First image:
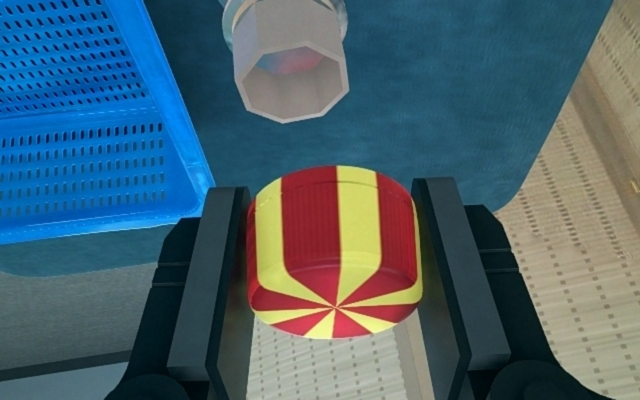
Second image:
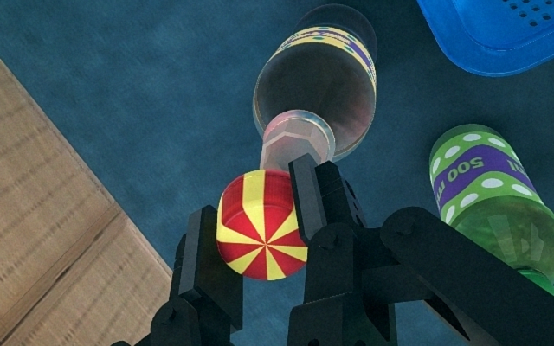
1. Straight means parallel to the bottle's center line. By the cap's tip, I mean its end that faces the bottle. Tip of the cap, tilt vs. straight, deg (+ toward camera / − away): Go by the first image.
-8°
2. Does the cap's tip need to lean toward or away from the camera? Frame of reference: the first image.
It needs to lean toward the camera.
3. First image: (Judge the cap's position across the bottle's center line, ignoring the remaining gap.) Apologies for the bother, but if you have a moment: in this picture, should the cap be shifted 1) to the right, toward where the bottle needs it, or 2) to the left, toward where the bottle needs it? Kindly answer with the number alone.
2
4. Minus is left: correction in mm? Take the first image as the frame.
-4 mm
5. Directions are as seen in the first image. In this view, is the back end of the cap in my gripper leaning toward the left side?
Yes
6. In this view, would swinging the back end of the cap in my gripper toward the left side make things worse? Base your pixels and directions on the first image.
Yes
